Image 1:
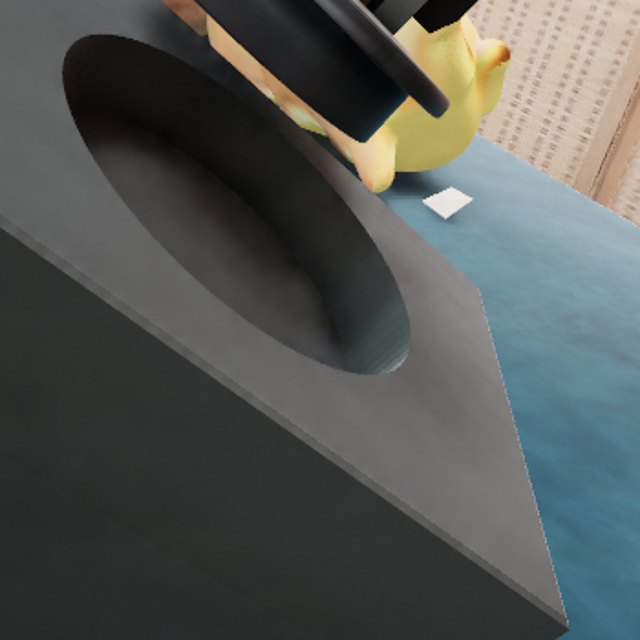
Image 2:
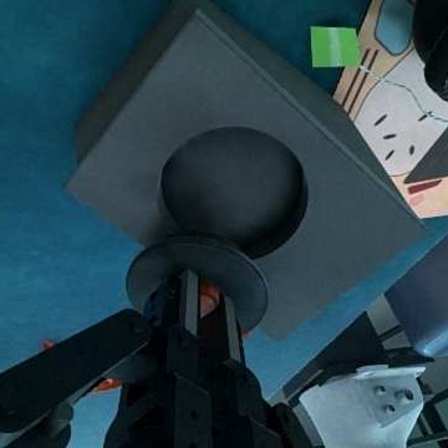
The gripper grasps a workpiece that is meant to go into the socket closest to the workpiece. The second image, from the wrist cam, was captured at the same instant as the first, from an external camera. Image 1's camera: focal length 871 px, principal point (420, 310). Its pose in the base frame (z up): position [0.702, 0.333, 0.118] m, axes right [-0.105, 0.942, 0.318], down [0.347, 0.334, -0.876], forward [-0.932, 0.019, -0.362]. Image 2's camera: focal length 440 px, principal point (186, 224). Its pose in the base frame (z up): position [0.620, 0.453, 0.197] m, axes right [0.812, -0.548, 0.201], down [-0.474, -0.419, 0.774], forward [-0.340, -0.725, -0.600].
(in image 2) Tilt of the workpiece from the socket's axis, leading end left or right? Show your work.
Leading end at (200, 272)
10 mm back along its center line: (196, 287)
If it were straight, that would be at (199, 285)
The difference has a component of 2.0 px left
At about 2.27 px/mm, that's 2.0 / 2.27 = 0.9 mm
Its rear end leans asin(0.9 / 10) = 5° that way, so its leading end points right
Answer: Right
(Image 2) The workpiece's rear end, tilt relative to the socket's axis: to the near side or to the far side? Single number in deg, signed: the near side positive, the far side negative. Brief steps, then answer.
If it were straight, the workpiece would be seen about 36° from end-on
It's seen about 44° from end-on
Its rear end leans 44 - 36 = 8° to the far side, so its leading end points to the near side
Answer: -8
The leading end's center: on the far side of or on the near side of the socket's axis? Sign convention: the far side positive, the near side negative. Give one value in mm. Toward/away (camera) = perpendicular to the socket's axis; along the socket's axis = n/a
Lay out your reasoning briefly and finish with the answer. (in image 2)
Image 2: leading end at (200, 272), socket at (231, 200)
Image 1: leading end at (262, 46), socket at (259, 200)
Let g be the gap along the axis, d the offset away from image 2's camera, and s the offset to the right in image 2
s ≈ -12.7 mm
In image 2 it looks 32.5 mm out along the axis: 0.44 g + 0.89 d + 0.07 s = 32.5
In image 1 it looks 19.6 mm out along the axis: 0.93 g + 0.22 d - 0.28 s = 19.6
Solving: g = 9.5 mm, d = 32.8 mm
Answer: 32.8
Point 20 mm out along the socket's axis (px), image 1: (350, 108)
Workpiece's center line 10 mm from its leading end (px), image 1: (300, 3)
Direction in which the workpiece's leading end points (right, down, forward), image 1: [-0.69, 0.70, 0.18]
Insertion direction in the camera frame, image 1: [-0.72, 0.62, 0.31]
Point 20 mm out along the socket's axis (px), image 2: (231, 222)
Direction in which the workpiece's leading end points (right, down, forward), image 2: [0.17, -0.59, 0.79]
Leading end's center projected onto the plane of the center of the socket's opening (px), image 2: (201, 260)
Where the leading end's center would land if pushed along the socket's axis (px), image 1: (227, 84)
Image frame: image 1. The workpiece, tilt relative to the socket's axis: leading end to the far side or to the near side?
Near side
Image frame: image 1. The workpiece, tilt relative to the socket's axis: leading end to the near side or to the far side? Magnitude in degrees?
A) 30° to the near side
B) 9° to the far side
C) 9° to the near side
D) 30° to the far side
C
